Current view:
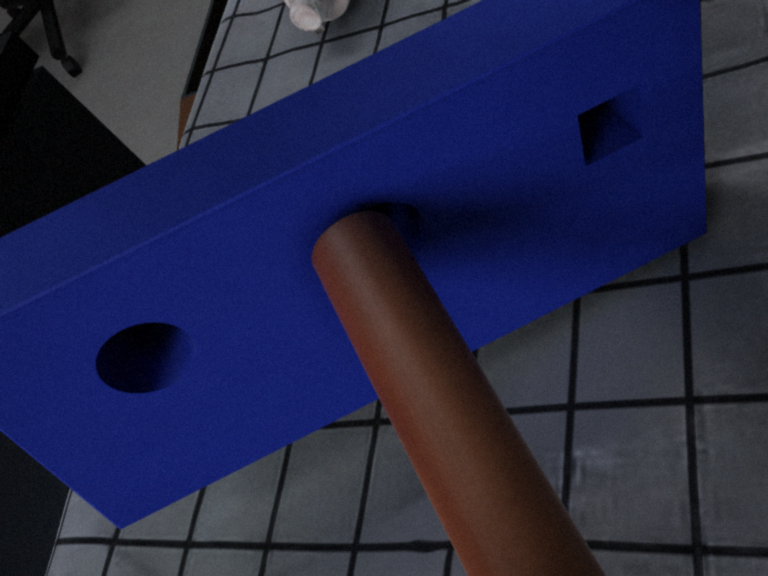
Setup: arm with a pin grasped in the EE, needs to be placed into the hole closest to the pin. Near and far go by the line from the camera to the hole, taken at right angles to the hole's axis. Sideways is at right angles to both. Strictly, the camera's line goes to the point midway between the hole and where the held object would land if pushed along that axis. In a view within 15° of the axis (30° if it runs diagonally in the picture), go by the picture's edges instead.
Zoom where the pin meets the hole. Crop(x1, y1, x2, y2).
crop(120, 100, 550, 530)
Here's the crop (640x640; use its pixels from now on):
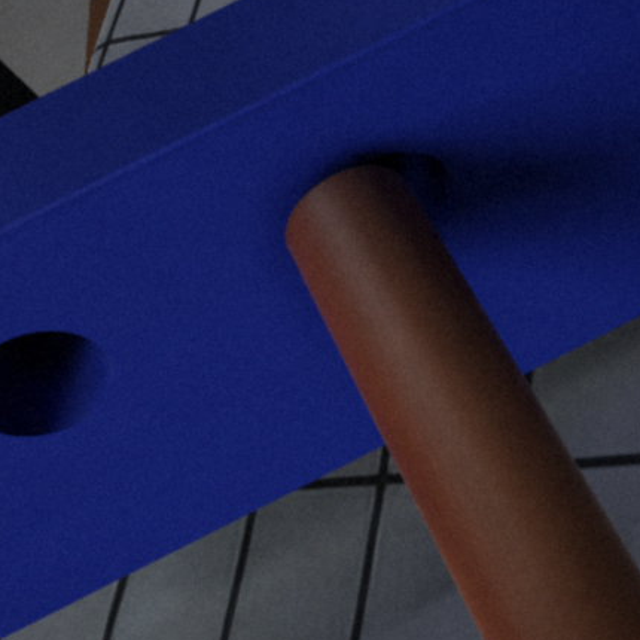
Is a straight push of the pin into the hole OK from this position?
No. Swing the pin's rear end 8 deg nearer to the camera, pivoting on its leading end. Shift the pin 7 mm to the right and 8 mm further from the camera. Then slide it straight in.
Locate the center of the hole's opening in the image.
[389, 211]
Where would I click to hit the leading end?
[346, 213]
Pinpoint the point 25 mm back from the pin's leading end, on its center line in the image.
[398, 308]
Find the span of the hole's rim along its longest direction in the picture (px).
144
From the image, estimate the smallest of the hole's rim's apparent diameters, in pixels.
104
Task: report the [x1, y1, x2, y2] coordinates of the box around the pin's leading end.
[283, 162, 408, 261]
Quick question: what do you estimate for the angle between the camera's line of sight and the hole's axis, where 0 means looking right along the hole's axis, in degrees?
44
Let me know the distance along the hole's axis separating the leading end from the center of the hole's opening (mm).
3
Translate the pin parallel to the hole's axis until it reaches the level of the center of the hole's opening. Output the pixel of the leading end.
[341, 204]
